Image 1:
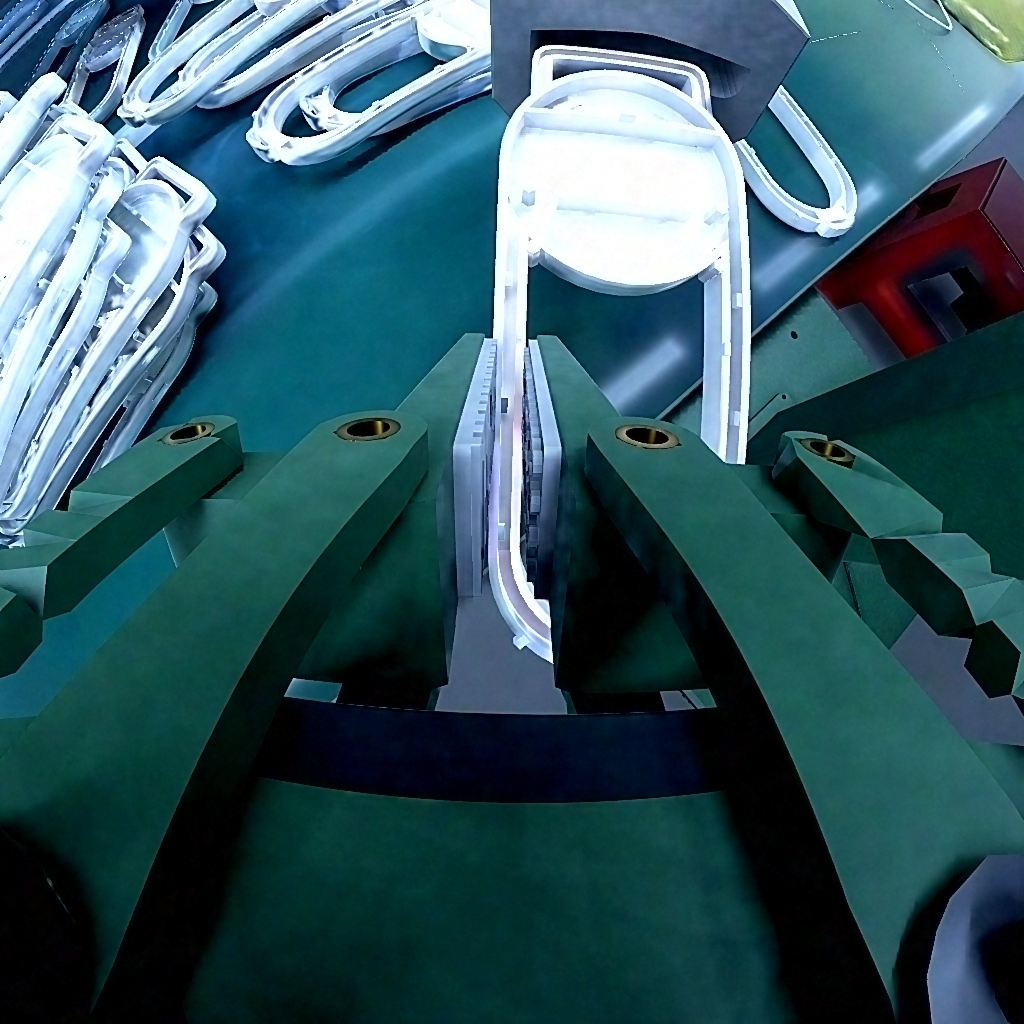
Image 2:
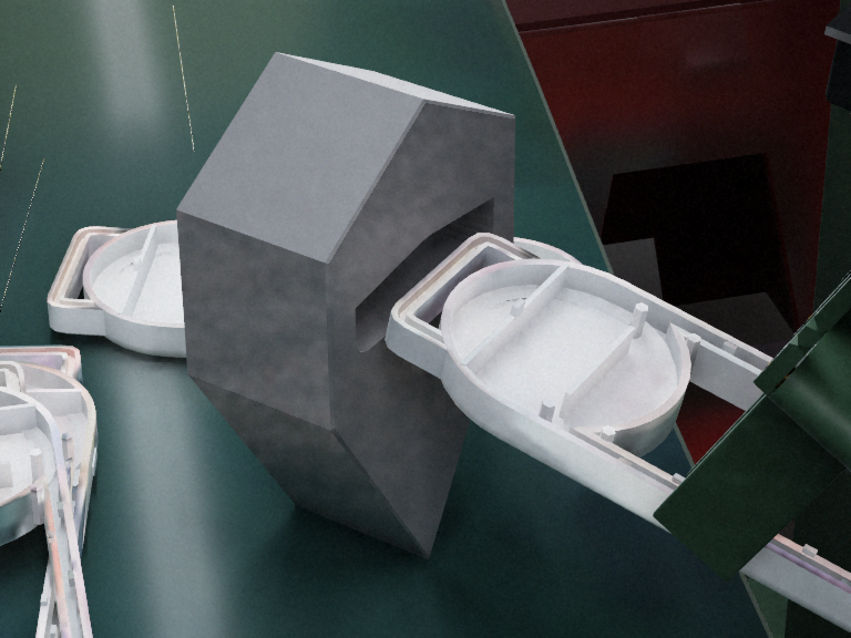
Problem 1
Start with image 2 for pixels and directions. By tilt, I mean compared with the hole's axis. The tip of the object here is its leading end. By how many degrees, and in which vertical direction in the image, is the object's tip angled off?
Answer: 8.3° up
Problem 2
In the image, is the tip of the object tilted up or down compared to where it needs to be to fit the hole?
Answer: up
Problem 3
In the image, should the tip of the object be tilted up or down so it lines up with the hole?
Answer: down
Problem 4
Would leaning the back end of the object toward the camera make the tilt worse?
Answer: No
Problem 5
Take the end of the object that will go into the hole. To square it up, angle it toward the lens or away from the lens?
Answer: Away from the lens
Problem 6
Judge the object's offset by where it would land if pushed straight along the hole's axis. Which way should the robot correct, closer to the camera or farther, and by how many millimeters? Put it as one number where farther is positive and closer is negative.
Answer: +6.4 mm
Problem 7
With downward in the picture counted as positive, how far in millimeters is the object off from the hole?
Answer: +3.5 mm
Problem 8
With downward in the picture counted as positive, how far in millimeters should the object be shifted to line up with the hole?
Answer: -3.5 mm
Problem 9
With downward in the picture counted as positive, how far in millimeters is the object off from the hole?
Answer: +3.5 mm
